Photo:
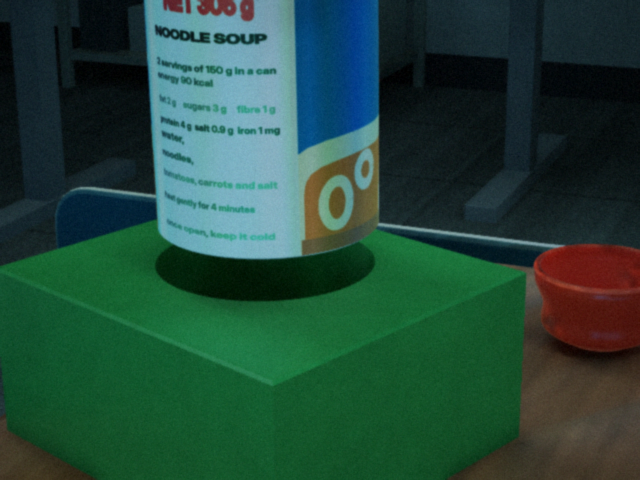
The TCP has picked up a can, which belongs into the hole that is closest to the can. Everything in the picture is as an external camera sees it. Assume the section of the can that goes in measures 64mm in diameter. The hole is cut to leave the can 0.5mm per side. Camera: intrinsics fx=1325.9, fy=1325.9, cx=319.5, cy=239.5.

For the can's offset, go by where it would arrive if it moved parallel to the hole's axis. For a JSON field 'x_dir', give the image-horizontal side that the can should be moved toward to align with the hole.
left

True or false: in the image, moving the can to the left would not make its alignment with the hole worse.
True

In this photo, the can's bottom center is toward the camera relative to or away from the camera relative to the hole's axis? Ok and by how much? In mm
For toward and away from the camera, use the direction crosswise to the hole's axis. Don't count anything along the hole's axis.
4.0 mm toward

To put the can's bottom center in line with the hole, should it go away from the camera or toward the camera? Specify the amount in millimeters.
4.0 mm away

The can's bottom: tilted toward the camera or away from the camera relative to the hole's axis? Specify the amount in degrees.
0°

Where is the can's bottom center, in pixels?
(268, 221)

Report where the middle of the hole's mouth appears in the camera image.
(265, 260)

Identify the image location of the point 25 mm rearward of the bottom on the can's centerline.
(265, 138)

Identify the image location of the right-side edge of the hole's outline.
(374, 258)

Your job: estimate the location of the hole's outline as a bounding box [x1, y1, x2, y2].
[155, 225, 375, 301]

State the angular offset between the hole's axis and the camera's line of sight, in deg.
70

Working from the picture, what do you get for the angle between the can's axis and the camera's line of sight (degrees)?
71

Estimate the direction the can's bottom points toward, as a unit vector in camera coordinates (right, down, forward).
[0.02, 0.94, 0.33]

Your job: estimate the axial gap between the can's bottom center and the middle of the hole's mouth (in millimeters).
13.4

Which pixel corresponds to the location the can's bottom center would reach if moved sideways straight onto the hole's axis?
(264, 217)

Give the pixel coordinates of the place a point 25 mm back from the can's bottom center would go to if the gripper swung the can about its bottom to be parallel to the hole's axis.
(266, 138)

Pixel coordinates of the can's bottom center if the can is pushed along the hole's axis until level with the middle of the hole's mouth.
(269, 265)
